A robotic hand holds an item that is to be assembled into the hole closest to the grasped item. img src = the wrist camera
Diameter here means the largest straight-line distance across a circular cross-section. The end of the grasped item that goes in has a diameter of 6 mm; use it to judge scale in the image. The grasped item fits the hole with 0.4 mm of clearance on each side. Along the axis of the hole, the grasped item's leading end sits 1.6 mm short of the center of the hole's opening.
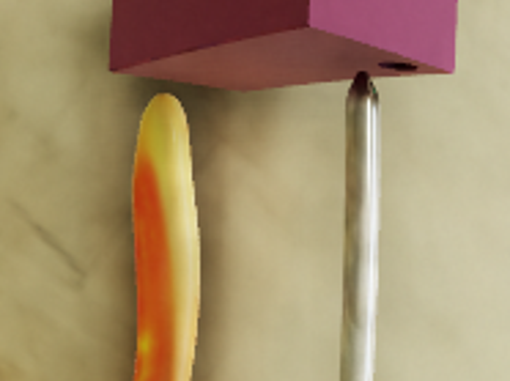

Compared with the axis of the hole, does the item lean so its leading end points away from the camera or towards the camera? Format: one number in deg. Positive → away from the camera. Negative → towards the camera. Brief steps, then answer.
If it were straight, the item would be seen about 79° from end-on
It's seen about 78° from end-on
Its tail end leans 79 - 78 = 1° towards the camera, so its leading end points away from the camera
Answer: 1
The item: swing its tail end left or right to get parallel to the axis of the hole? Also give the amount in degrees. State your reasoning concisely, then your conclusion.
Leading end at (362, 71)
30 mm back along its center line: (361, 241)
If it were straight, that would be at (351, 240)
The difference has a component of 10.3 px right
At about 5.81 px/mm, that's 10.3 / 5.81 = 1.8 mm
Its tail end leans asin(1.8 / 30) = 3° that way, so its leading end points left
Answer: left, 3°
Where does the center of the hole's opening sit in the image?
(398, 66)
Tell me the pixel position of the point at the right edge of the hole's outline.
(418, 68)
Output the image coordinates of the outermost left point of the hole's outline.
(377, 64)
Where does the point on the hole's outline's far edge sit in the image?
(397, 70)
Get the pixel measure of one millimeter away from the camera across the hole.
1.2
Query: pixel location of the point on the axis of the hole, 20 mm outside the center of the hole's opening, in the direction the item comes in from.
(391, 178)
